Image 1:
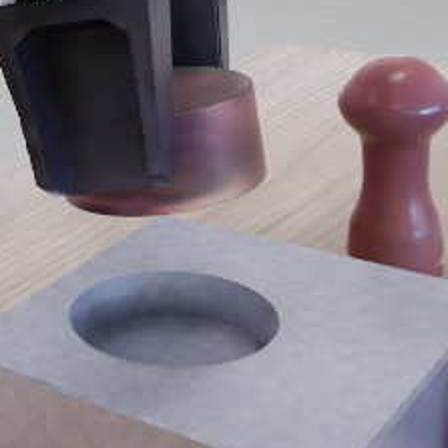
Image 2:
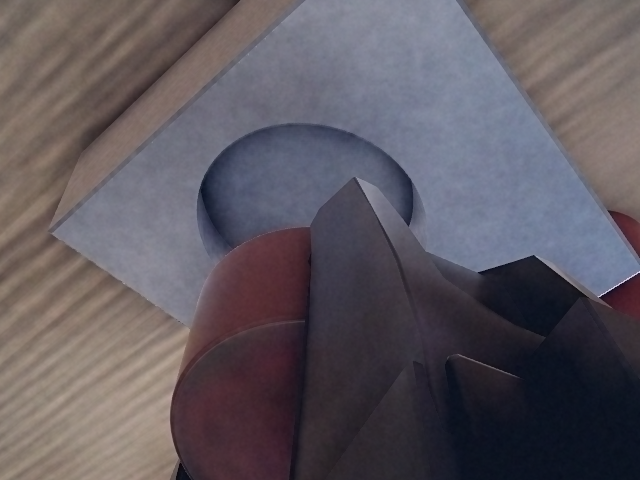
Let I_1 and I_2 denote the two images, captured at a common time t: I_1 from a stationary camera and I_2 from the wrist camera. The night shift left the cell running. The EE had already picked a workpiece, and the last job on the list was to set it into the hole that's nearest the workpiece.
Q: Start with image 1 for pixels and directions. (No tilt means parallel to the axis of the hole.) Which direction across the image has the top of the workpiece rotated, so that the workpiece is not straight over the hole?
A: Left
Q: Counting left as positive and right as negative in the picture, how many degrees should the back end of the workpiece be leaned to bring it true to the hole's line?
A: -6°
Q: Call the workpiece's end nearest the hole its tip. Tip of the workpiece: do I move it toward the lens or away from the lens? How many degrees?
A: Away from the lens, 4°
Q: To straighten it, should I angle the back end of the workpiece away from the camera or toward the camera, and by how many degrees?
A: Toward the camera, 4 degrees
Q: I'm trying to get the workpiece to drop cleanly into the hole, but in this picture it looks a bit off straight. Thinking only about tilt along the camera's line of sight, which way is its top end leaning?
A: Away from the camera
